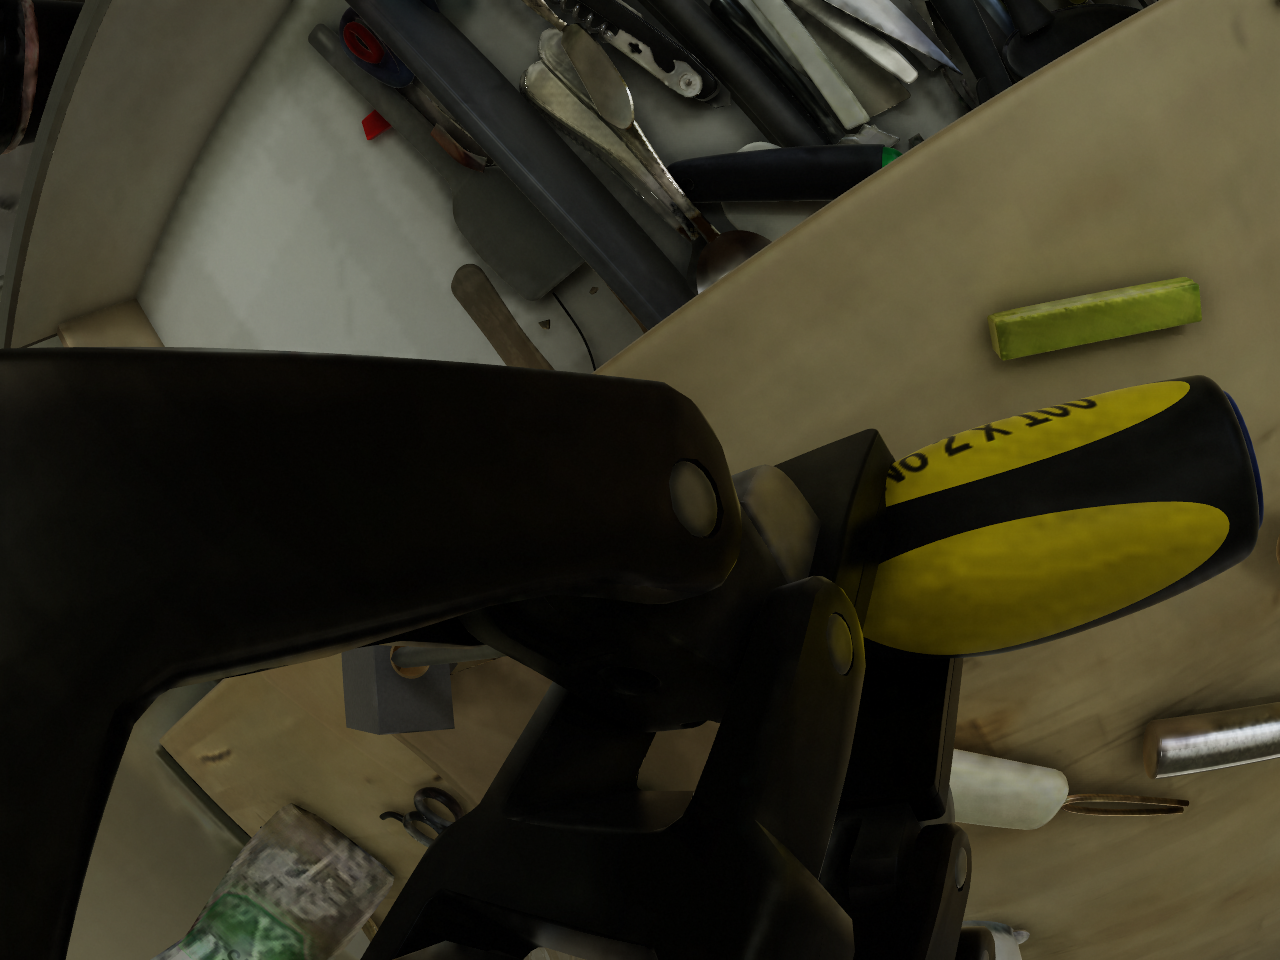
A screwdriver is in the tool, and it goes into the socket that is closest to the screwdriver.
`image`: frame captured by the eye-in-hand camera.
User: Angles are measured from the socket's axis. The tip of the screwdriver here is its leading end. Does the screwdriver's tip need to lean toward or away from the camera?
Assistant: It needs to lean away from the camera.

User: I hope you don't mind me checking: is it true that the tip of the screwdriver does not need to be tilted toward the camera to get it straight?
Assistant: Yes

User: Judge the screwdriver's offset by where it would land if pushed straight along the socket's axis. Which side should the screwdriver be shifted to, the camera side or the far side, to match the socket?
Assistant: The far side, 6.5 mm.
